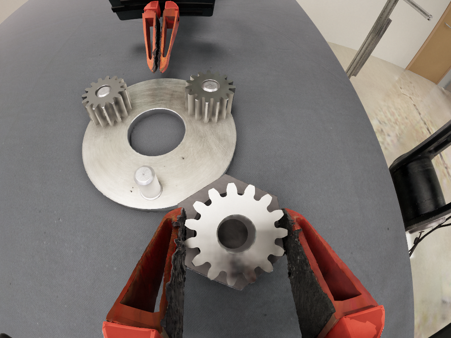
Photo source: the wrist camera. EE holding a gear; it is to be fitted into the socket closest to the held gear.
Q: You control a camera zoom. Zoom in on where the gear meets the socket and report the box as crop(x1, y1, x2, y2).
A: crop(150, 170, 310, 330)
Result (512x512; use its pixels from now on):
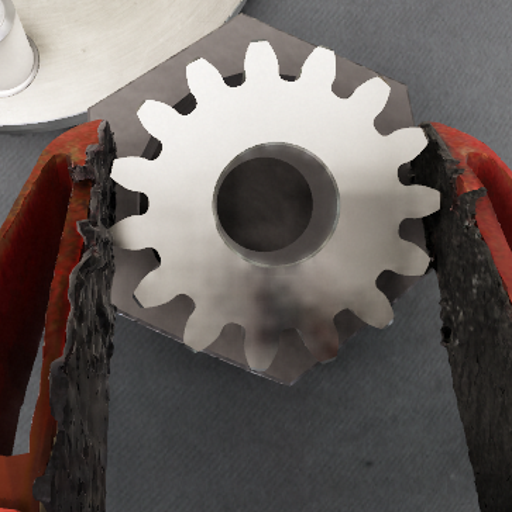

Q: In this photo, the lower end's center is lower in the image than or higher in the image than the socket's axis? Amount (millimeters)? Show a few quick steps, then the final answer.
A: Lower end at [264, 204], socket at [265, 189]
Gap along the axis ≈ 10.0 mm
Pushed straight in, it lands at [256, 215]
Its miss has a component of 25.5 px down in the image
Scale that way ≈ 5.63 px/mm
Offset = 25.5 / 5.63 = 4.5 mm
Answer: lower, 4.5 mm

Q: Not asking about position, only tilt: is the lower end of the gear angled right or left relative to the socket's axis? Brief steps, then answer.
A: Lower end at [264, 204]
20 mm back along its center line: [273, 204]
If it were straight, that would be at [286, 176]
The difference has a component of 12.5 px left
At about 7.56 px/mm, that's 12.5 / 7.56 = 1.7 mm
Its top leans asin(1.7 / 20) = 5° that way, so its lower end points right
Answer: right

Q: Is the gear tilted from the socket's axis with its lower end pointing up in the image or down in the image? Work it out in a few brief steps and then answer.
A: Lower end at [264, 204]
20 mm back along its center line: [273, 204]
If it were straight, that would be at [286, 176]
The difference has a component of 27.8 px down in the image
At about 7.39 px/mm, that's 27.8 / 7.39 = 3.8 mm
Its top leans asin(3.8 / 20) = 11° that way, so its lower end points up in the image
Answer: up

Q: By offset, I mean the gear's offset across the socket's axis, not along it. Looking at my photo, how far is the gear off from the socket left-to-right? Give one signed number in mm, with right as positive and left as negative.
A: -1.5 mm
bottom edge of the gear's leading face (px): [264, 335]
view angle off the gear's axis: 3°
